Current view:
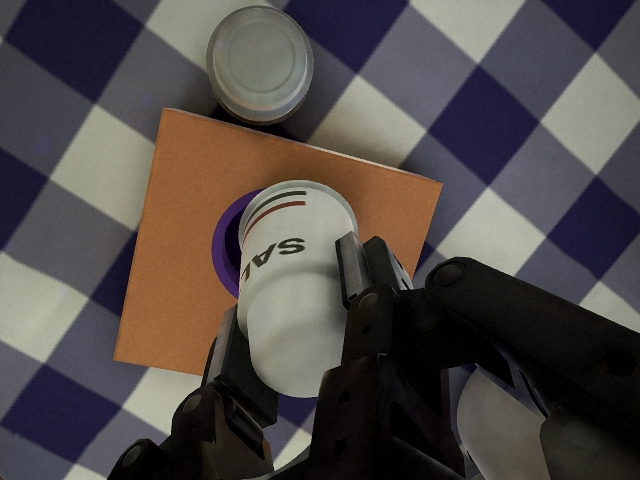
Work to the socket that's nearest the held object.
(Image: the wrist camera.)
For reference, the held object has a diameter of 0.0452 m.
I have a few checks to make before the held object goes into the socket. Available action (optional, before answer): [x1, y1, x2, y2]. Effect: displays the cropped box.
[150, 80, 500, 430]
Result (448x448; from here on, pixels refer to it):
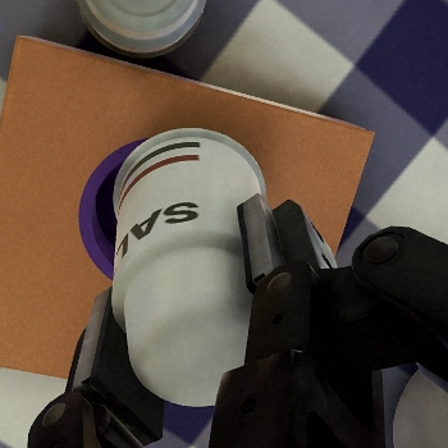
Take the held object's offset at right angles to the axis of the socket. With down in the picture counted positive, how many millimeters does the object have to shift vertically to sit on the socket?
12.2 mm
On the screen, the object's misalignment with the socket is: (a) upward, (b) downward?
(a) upward
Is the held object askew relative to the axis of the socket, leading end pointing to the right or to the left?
right
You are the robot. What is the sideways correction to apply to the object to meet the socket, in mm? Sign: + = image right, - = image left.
-7.9 mm
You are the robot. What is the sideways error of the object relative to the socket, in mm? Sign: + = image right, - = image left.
+7.9 mm
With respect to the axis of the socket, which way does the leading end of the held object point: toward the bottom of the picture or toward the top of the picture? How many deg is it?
15.0° up
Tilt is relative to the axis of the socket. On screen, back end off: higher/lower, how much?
Lower, 15.0°
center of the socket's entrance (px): [162, 218]
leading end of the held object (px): [190, 196]
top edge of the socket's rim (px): [160, 149]
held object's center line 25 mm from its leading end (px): [192, 241]
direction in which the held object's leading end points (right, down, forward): [-0.07, -0.49, 0.87]
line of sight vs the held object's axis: 28.4°
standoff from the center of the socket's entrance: 20.7 mm
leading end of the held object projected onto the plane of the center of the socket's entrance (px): [185, 182]
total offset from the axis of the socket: 14.5 mm
